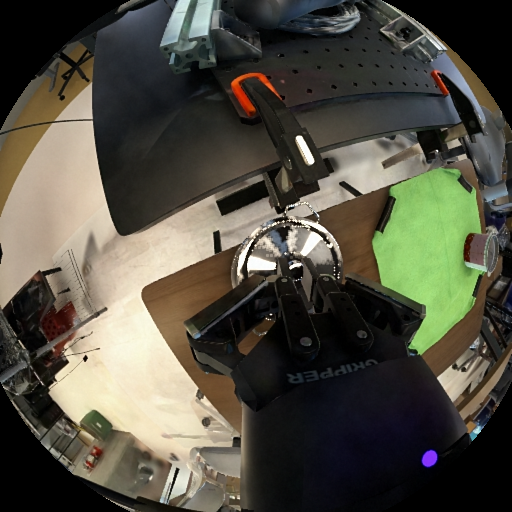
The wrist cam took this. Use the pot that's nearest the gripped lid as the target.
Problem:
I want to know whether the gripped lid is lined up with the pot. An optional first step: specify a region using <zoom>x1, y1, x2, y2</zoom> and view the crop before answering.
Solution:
<zoom>150, 170, 370, 390</zoom>
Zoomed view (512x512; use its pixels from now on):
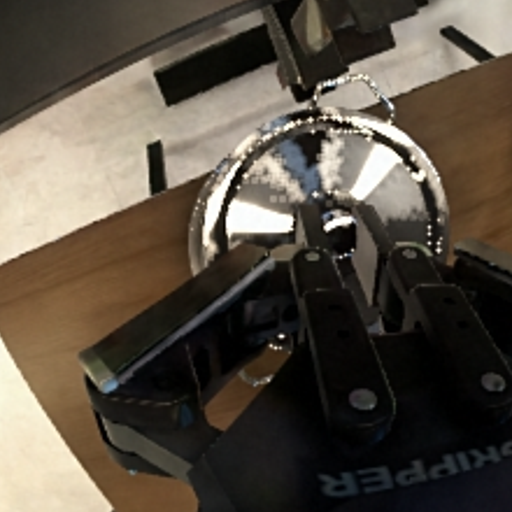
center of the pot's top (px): (308, 245)
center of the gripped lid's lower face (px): (331, 233)
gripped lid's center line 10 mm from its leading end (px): (336, 234)
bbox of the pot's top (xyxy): [189, 124, 422, 352]
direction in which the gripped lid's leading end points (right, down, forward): [0.01, 0.03, 1.00]

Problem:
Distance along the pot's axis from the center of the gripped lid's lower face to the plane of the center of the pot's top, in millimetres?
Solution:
Unclear from this far: about 2 to 22 mm. A closer look would settle it.
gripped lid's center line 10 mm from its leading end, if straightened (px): (336, 239)
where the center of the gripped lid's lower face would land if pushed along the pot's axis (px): (327, 227)

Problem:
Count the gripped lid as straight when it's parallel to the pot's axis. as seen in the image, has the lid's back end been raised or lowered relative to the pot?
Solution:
it's been raised.

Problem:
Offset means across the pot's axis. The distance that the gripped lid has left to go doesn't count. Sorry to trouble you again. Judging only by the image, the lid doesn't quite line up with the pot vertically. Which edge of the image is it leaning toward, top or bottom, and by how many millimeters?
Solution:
Top, 7.6 mm

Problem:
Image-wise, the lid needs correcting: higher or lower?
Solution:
Lower
